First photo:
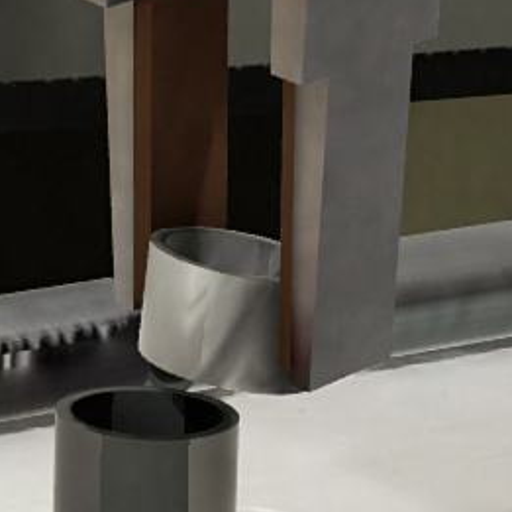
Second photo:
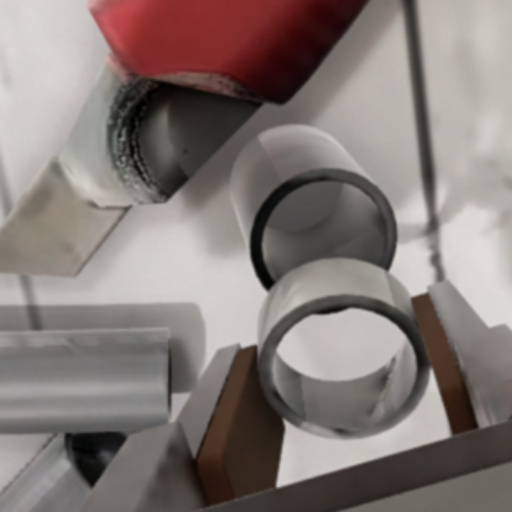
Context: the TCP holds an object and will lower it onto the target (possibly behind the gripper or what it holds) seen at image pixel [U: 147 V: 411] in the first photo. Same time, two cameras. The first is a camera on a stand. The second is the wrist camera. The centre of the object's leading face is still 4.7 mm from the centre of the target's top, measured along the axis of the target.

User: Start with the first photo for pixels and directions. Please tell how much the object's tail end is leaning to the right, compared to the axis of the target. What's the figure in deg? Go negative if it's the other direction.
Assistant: 5
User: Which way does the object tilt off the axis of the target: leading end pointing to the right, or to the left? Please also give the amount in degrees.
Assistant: Left, 5°
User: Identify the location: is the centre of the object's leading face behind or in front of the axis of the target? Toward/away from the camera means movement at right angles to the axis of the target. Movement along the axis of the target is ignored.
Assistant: Behind
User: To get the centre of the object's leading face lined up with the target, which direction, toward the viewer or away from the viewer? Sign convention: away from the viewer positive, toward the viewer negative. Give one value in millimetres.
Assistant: -8
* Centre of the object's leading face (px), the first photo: (225, 368)
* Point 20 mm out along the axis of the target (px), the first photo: (154, 272)
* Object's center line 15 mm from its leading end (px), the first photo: (241, 266)
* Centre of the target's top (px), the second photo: (324, 243)
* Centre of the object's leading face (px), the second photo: (338, 325)
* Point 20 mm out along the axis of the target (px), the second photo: (339, 282)
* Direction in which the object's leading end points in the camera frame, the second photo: [-0.05, -0.35, 0.94]
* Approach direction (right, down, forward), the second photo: [-0.11, -0.28, 0.96]
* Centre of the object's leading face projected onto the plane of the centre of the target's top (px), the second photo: (334, 315)
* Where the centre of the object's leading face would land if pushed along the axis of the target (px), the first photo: (223, 400)
